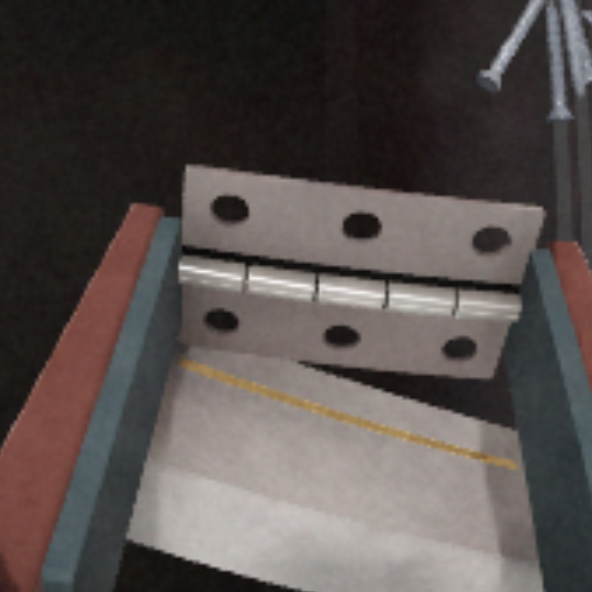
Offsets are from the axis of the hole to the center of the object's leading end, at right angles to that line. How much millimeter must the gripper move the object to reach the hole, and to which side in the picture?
7.7 mm to the right

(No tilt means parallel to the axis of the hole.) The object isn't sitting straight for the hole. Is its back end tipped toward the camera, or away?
Toward

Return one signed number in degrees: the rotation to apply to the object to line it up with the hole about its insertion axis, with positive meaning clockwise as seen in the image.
-3

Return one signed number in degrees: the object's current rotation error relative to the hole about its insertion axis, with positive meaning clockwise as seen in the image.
3

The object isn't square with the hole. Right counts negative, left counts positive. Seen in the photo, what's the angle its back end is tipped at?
13°

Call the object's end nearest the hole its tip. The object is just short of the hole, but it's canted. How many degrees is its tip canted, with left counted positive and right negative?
-13°

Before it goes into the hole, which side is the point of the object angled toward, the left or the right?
It's angled toward the right.
